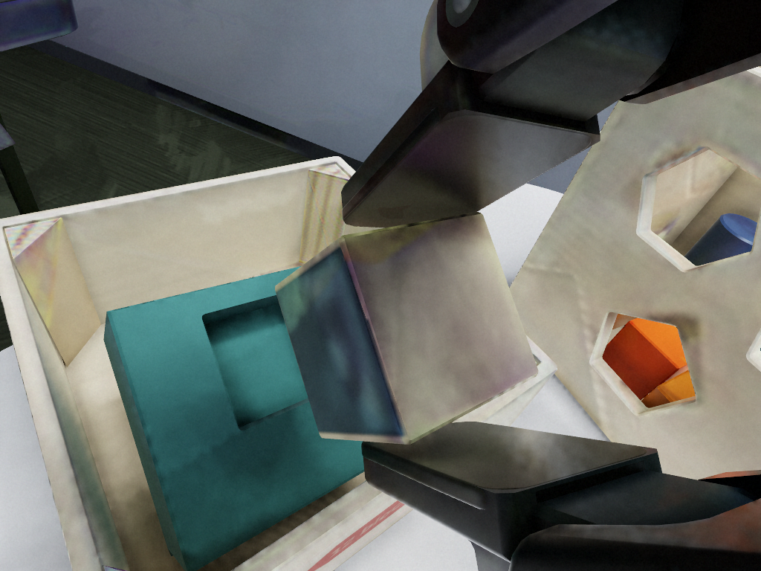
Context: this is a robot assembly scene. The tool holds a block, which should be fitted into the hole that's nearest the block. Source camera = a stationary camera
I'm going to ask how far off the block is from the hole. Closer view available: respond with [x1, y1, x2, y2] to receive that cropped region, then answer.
[160, 140, 560, 540]
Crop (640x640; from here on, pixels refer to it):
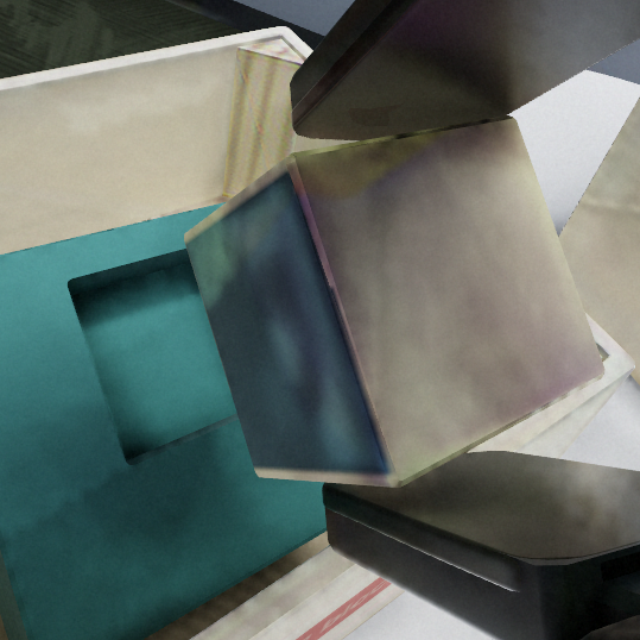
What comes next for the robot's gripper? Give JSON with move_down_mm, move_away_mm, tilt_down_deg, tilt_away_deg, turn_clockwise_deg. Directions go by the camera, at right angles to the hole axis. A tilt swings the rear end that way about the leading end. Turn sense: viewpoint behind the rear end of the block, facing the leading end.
{"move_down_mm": -5.5, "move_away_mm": 0.3, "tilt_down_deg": -3, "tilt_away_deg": 1, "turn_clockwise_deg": -2}
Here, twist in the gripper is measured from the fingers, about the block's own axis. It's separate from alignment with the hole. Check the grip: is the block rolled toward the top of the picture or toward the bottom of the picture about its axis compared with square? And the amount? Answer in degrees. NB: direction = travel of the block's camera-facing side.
down, 13.2°
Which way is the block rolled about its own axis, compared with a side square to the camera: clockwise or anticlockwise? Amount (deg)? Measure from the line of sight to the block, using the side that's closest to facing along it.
anticlockwise, 1.4°
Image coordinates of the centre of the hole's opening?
(186, 341)
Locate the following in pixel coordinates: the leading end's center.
(322, 319)
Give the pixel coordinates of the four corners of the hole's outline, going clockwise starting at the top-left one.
(65, 280), (235, 235), (293, 395), (128, 467)
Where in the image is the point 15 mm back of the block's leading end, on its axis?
(389, 298)
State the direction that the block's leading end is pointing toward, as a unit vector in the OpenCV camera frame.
[-0.52, 0.25, 0.82]
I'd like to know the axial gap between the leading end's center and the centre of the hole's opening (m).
0.0455 m
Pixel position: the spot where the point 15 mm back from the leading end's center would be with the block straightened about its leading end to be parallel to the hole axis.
(389, 291)
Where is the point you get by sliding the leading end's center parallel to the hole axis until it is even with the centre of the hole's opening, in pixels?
(197, 370)
